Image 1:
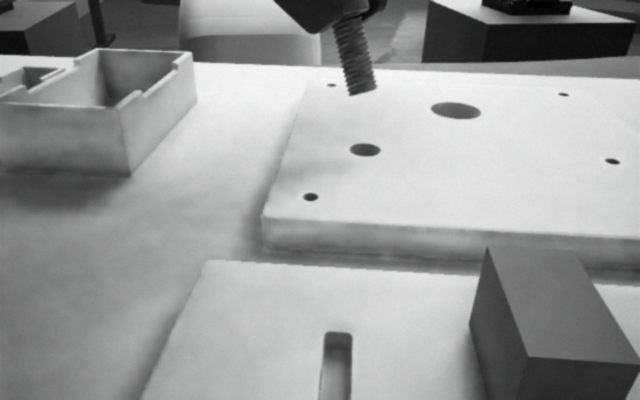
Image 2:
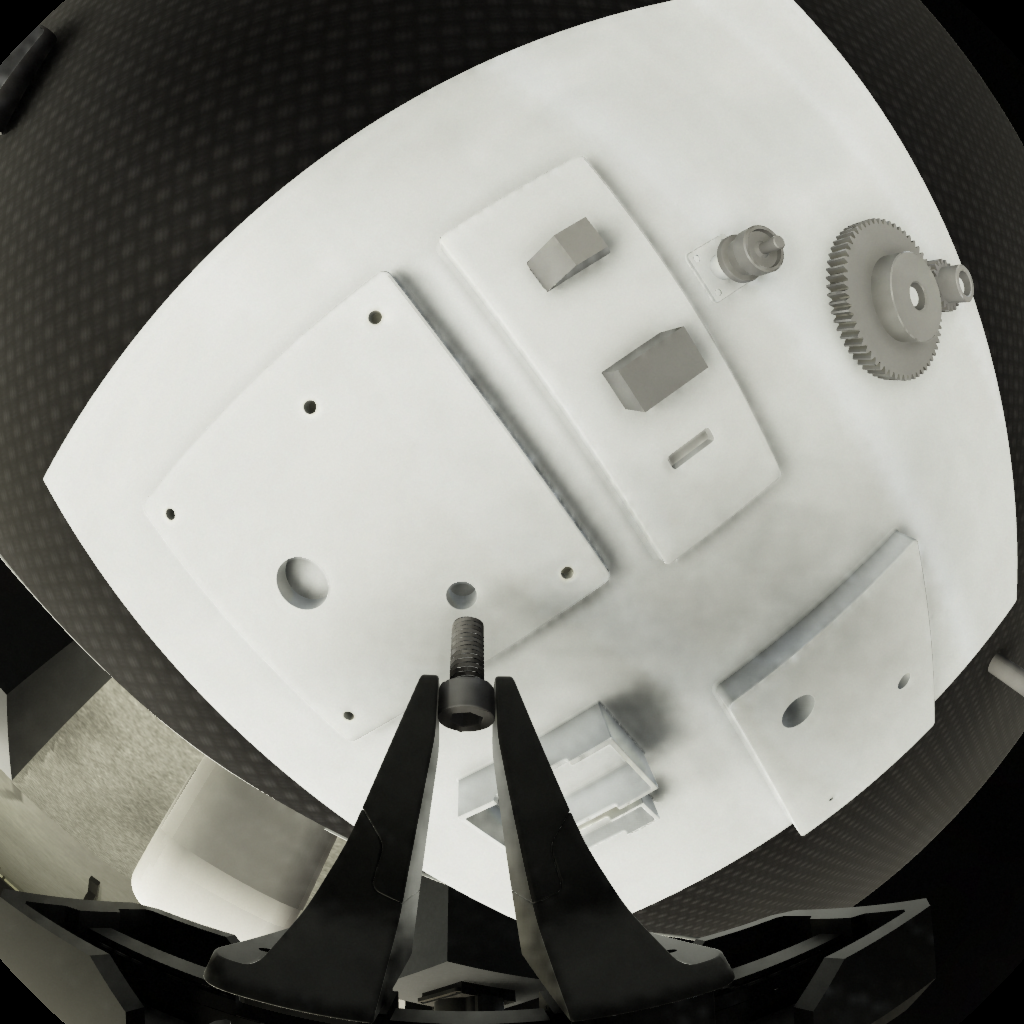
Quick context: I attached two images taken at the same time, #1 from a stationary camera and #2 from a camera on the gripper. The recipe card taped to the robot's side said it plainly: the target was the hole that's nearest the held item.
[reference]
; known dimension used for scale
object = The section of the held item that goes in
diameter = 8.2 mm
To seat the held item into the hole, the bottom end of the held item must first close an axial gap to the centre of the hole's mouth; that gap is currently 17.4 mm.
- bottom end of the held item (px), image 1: [363, 92]
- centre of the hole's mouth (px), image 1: [365, 149]
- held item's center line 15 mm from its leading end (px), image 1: [350, 35]
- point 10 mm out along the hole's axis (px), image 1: [367, 116]
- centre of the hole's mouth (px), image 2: [461, 595]
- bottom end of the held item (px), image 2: [467, 625]
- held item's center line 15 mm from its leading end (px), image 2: [467, 672]
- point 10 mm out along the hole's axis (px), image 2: [460, 611]
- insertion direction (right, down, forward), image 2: [-0.07, -0.26, 0.96]
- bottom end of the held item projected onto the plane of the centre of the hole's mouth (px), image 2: [468, 597]
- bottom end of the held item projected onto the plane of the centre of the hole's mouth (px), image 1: [359, 151]

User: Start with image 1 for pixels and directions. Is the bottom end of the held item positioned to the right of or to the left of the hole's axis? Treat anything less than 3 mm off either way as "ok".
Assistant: ok

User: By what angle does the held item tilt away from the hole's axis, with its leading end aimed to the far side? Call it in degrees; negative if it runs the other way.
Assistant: -14

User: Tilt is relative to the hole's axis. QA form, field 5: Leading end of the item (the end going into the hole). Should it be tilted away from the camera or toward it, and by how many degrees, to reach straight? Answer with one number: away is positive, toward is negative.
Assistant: 14°

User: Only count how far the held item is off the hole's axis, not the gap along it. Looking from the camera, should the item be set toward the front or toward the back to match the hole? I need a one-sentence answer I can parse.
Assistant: It should be set toward the back.

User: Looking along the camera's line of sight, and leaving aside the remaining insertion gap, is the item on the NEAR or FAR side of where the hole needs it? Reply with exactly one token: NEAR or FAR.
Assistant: NEAR
